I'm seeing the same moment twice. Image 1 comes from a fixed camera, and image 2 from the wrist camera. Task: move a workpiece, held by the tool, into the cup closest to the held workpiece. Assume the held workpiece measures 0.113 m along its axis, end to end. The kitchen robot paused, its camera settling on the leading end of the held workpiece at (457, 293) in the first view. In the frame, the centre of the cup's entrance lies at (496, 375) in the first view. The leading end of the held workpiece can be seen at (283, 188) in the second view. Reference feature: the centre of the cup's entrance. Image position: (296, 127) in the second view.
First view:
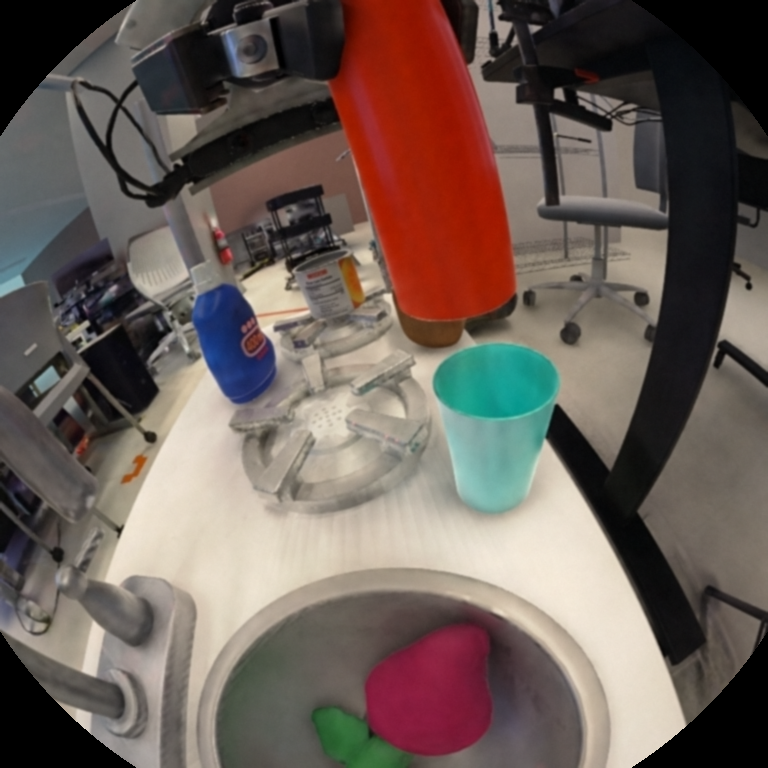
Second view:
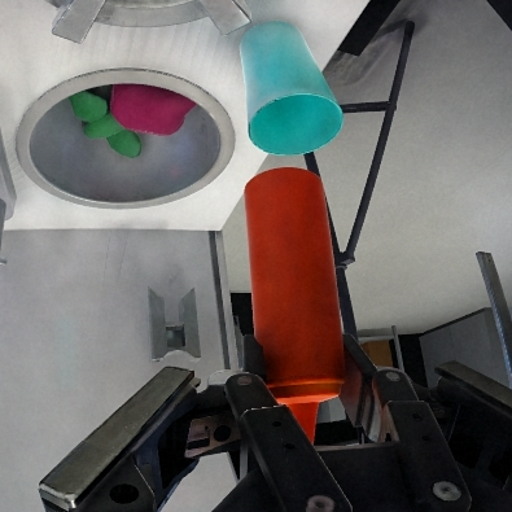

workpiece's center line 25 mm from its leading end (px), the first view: (439, 211)
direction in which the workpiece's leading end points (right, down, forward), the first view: [0.28, 0.76, 0.59]
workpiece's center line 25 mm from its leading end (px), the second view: (289, 238)
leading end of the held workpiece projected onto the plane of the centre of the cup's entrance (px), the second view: (270, 128)
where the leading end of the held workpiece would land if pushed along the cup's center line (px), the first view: (467, 389)
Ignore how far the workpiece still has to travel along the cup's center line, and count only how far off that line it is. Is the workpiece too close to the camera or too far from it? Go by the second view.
Too close
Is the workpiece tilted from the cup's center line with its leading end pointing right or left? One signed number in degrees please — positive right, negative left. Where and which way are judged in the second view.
4
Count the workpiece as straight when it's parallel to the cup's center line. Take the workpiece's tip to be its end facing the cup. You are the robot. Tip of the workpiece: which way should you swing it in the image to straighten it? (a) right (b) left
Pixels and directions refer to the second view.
b
